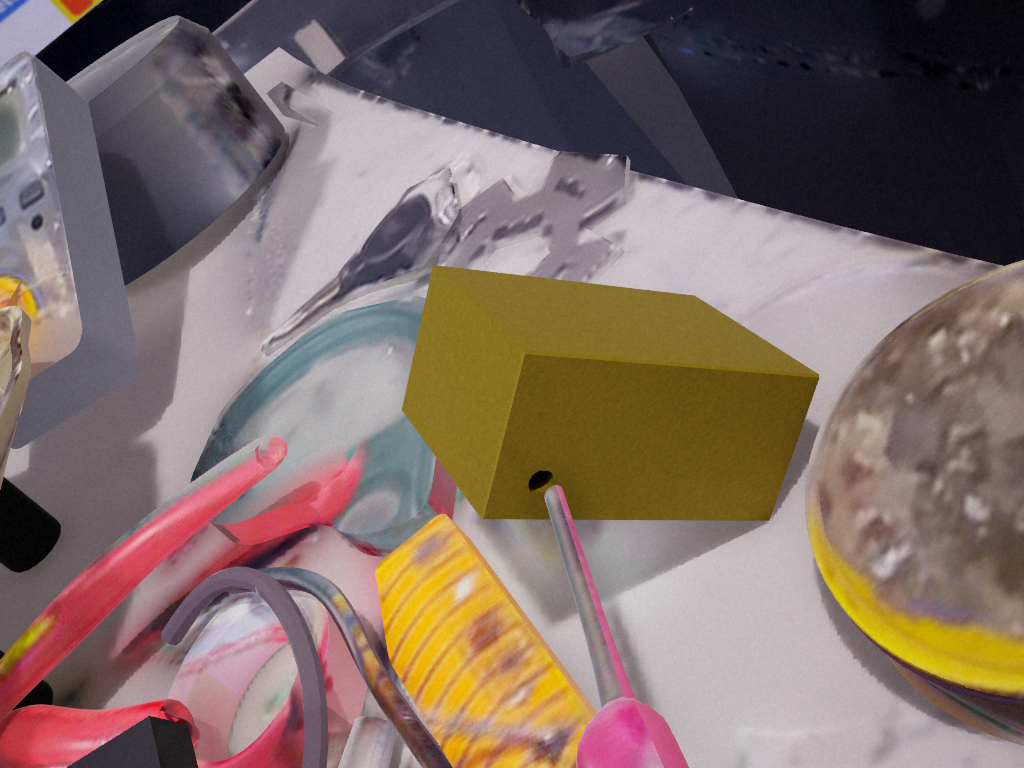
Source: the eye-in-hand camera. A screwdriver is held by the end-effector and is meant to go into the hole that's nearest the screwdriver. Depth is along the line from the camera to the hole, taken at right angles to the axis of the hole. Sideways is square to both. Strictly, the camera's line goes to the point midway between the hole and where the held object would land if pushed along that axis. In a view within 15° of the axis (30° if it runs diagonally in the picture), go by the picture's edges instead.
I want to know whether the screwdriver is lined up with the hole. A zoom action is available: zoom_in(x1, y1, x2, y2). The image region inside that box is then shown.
zoom_in(510, 440, 700, 630)
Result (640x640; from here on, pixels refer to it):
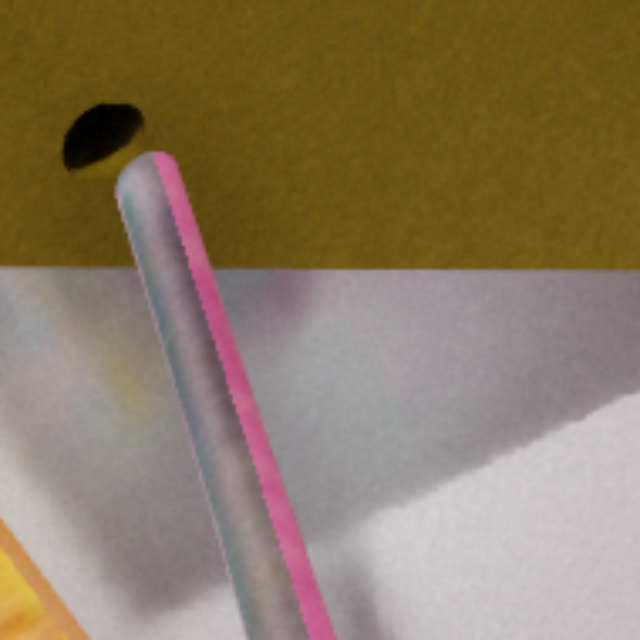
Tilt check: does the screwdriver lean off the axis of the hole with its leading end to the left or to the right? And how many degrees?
Right, 13°
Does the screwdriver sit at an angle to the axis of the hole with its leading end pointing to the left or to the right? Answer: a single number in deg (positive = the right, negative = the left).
13
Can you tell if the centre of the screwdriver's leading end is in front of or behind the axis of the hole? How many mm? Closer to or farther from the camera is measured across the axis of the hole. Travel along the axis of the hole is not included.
0 mm
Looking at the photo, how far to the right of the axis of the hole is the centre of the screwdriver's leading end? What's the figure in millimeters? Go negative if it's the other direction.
0
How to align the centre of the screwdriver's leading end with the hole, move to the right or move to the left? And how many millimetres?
0 mm
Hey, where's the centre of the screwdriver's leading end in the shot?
[145, 179]
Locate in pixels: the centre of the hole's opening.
[104, 140]
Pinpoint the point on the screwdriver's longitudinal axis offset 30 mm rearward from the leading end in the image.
[274, 537]
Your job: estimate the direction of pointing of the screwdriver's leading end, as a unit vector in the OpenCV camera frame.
[-0.18, -0.49, 0.85]
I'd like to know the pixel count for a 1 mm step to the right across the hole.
17.8
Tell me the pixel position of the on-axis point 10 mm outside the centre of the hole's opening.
[180, 228]
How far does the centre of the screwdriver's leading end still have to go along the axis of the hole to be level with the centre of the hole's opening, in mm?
5 mm
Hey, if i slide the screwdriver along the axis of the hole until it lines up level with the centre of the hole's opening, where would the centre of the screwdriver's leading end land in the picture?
[107, 135]
